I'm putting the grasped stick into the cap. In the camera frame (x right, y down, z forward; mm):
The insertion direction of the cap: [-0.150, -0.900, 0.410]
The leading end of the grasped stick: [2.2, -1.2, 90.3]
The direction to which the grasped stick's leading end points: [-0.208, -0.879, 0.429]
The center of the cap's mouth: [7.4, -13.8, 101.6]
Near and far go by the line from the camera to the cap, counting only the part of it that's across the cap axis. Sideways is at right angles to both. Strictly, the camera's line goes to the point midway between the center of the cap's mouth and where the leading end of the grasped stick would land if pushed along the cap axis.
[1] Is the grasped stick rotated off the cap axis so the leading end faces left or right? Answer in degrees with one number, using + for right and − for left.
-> -4

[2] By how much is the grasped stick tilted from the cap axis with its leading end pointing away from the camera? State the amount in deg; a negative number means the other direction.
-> 1

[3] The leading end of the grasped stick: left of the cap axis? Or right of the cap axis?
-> left

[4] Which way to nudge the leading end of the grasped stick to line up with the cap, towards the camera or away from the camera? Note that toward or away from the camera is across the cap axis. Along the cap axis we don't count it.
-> away
